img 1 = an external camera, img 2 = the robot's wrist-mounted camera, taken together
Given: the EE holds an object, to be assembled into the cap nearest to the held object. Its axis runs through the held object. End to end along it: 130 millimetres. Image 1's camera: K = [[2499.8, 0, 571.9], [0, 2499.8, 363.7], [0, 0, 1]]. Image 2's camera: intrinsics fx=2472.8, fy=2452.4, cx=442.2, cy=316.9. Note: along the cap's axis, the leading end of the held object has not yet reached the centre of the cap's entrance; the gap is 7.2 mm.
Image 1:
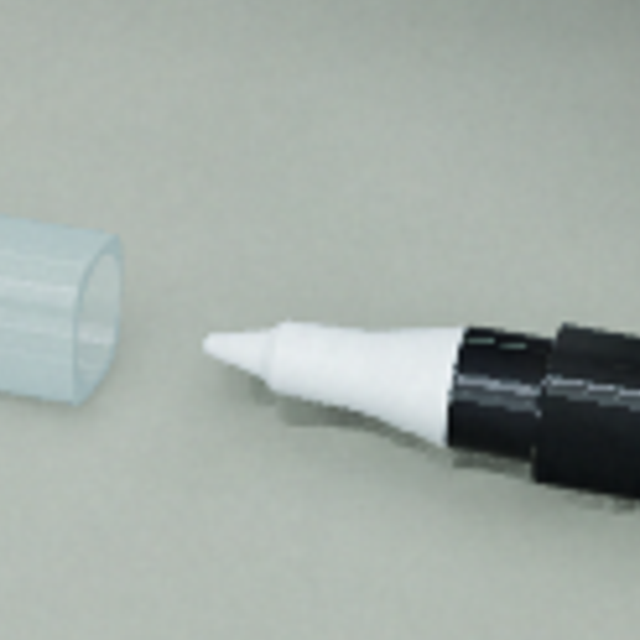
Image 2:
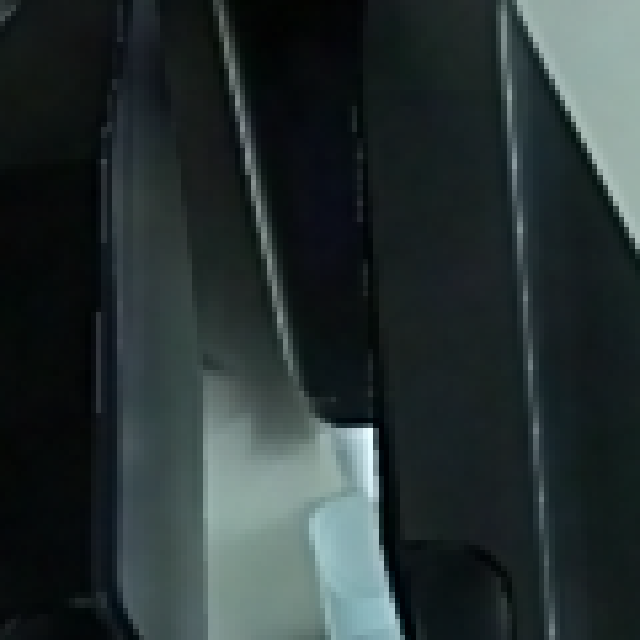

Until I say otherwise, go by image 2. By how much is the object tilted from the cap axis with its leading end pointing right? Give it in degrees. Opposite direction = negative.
1

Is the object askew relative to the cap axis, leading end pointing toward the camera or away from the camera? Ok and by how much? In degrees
0 degrees

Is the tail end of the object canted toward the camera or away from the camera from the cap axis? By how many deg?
0 degrees
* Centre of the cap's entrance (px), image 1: (98, 318)
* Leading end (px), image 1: (201, 342)
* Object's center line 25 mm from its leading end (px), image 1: (570, 406)
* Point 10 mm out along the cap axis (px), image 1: (243, 343)
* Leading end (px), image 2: (372, 496)
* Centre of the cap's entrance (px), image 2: (376, 541)
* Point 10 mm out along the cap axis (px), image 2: (368, 484)
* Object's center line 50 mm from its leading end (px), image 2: (314, 125)
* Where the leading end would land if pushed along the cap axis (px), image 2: (377, 537)
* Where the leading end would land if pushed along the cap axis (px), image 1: (97, 325)
